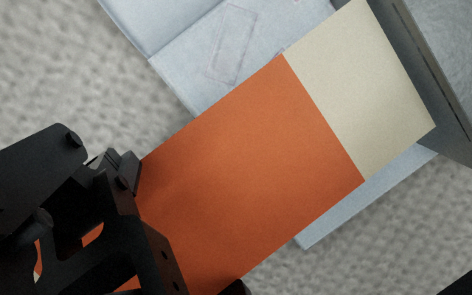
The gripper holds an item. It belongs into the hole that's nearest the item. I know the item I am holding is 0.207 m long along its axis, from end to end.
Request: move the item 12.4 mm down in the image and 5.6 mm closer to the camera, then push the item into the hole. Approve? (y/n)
No. Tilt the item's back end 4 degrees farther from the camera, pivoting on its leading end. Then make that move, and slide it straight in.

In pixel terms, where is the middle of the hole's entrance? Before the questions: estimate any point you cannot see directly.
(434, 76)

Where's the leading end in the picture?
(400, 63)

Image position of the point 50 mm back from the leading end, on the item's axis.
(306, 135)

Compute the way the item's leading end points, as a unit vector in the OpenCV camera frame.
[0.79, -0.61, 0.02]

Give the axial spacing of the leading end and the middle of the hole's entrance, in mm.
4.7 mm

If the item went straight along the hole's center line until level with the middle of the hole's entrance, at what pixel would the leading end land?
(410, 56)
